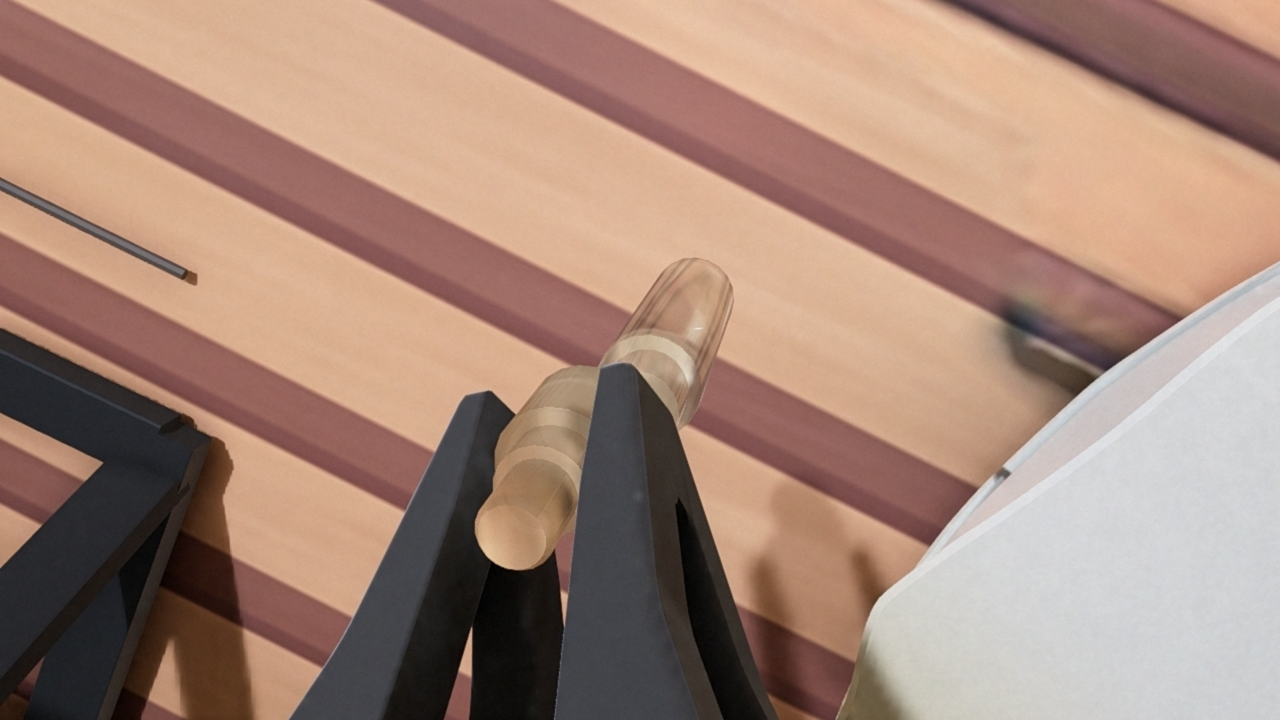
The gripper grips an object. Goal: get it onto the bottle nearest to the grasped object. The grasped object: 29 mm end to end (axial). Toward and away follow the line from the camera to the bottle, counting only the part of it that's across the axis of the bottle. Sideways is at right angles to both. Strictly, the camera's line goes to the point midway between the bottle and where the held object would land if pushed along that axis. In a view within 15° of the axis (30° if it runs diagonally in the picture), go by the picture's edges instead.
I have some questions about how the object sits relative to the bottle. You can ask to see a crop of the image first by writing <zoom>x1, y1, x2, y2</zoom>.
<zoom>500, 300, 780, 580</zoom>
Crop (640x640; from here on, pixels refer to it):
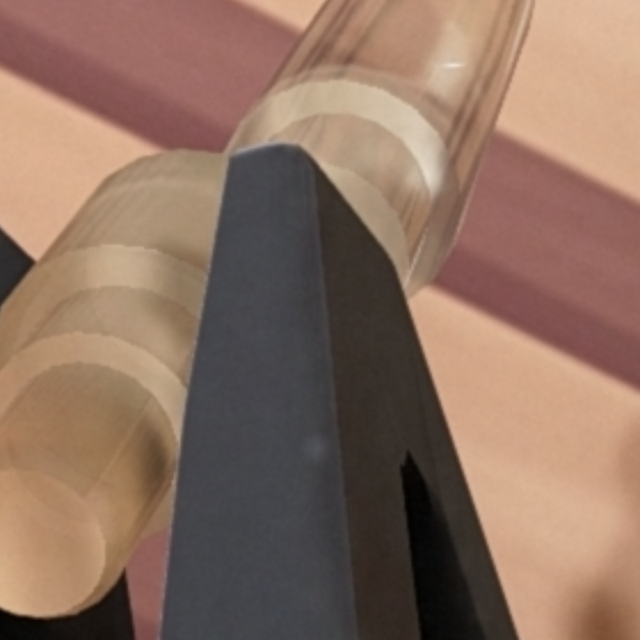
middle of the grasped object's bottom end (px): [198, 278]
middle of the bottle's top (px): [309, 256]
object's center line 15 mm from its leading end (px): [117, 402]
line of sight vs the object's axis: 26.8°
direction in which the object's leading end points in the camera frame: [0.21, -0.33, 0.92]
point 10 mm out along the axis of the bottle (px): [278, 316]
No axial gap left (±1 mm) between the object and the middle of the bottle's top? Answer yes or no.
no
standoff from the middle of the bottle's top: 6.4 mm
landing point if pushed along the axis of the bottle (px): [222, 242]
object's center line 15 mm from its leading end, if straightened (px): [136, 377]
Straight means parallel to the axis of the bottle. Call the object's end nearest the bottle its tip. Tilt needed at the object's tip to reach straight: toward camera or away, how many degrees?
Away, 6.0°
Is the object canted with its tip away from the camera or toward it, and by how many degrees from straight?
Tip toward the camera, 6.0°
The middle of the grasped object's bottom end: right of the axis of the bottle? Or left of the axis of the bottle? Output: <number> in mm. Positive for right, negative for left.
-4.4
